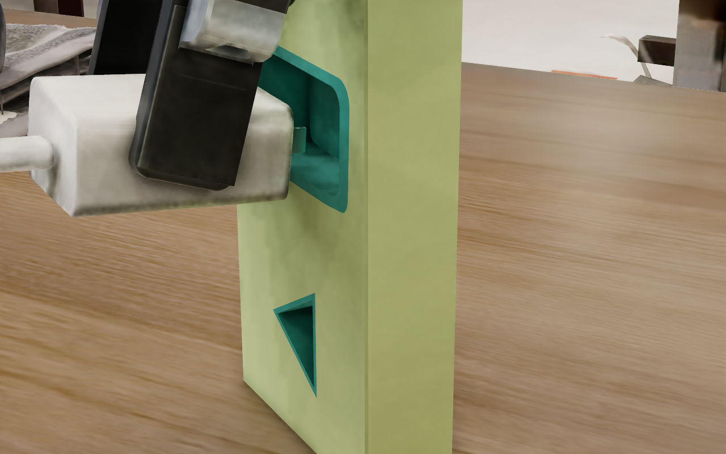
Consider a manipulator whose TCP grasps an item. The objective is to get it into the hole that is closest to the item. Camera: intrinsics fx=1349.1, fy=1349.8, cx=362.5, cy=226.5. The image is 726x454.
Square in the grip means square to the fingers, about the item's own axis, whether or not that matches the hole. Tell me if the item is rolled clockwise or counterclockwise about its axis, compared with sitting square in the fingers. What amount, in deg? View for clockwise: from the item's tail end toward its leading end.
7° clockwise
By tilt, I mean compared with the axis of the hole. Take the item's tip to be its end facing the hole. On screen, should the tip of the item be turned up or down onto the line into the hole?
up
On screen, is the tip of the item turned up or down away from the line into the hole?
down
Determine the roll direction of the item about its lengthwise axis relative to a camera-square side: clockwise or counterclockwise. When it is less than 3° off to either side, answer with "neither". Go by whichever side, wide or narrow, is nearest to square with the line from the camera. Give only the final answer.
clockwise
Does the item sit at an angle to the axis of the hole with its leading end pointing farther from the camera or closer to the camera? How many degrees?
0°
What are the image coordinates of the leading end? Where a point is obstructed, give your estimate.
[294, 132]
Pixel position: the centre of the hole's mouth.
[296, 121]
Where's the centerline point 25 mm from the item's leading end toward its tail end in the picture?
[191, 138]
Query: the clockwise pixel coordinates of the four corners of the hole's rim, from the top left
[256, 45], [339, 86], [340, 202], [259, 150]
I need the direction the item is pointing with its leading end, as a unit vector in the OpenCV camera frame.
[0.89, -0.08, 0.44]
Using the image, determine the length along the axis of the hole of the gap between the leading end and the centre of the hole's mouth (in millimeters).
0.9
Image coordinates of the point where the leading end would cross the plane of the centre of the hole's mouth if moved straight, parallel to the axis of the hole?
[297, 132]
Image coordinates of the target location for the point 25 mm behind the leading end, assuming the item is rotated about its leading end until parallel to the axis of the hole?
[192, 148]
